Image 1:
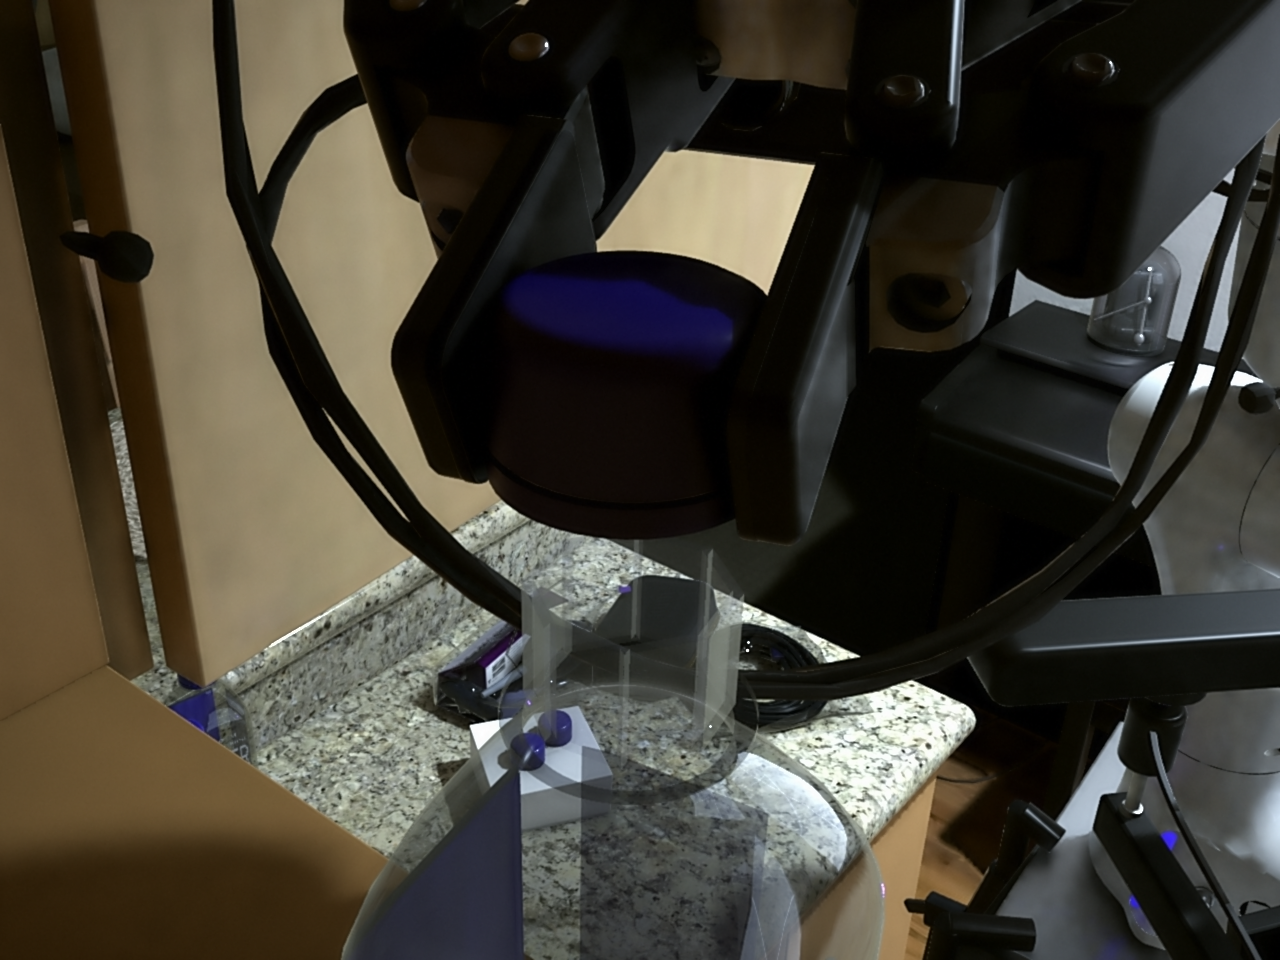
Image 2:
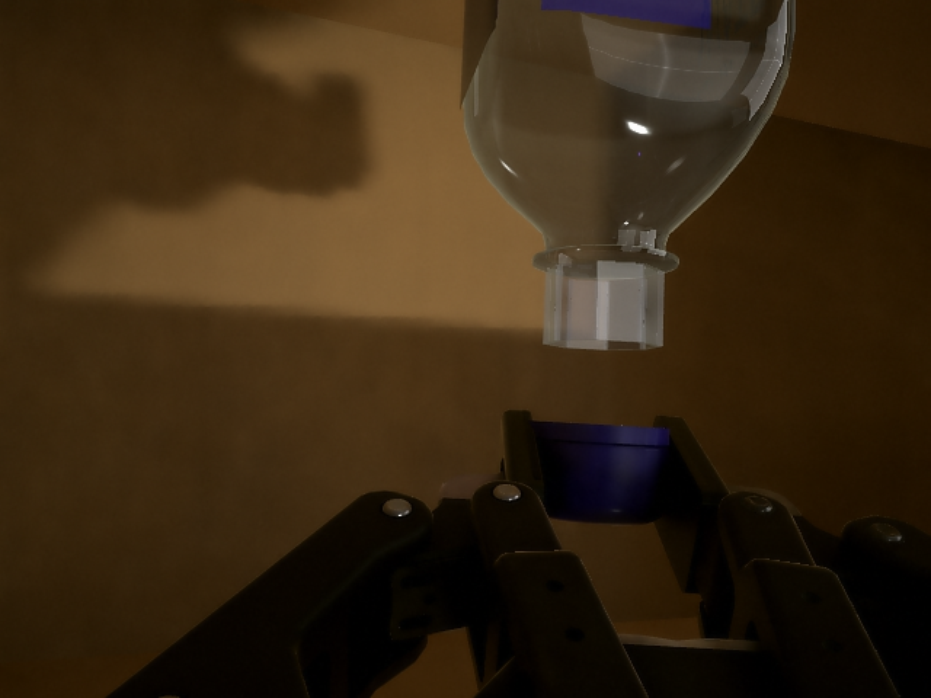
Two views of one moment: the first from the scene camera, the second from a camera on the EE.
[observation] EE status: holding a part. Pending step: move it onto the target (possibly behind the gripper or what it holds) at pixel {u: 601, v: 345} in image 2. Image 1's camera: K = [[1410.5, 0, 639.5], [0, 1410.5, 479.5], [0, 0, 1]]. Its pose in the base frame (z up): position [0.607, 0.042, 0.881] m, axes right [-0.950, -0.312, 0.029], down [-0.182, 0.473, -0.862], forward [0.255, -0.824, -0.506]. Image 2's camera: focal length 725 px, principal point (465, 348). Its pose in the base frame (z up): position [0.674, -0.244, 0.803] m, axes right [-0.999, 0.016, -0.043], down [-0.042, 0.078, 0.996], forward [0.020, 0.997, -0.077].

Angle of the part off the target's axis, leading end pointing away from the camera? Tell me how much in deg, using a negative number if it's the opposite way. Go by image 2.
+1
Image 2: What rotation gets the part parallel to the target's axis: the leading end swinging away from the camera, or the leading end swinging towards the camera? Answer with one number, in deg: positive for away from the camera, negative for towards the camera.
-1
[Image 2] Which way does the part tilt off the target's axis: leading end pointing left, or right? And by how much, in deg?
Right, 1 degree
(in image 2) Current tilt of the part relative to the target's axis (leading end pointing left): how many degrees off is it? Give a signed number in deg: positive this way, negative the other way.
-1
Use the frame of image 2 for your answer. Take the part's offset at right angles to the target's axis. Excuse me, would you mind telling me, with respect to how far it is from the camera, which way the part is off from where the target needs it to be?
Too far from the camera
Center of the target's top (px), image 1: (632, 587)
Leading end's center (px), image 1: (629, 465)
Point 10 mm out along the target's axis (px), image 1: (634, 513)
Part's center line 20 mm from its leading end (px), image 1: (632, 291)
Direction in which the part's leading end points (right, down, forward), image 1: [-0.02, 0.87, 0.49]
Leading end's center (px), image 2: (597, 424)
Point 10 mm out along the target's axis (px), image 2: (600, 391)
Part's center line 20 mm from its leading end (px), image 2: (593, 516)
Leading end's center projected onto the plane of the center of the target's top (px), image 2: (599, 346)
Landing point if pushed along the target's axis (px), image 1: (625, 596)
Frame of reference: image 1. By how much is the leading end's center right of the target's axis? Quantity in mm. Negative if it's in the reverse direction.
-1
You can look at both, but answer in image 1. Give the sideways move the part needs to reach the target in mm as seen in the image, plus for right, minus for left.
+1 mm
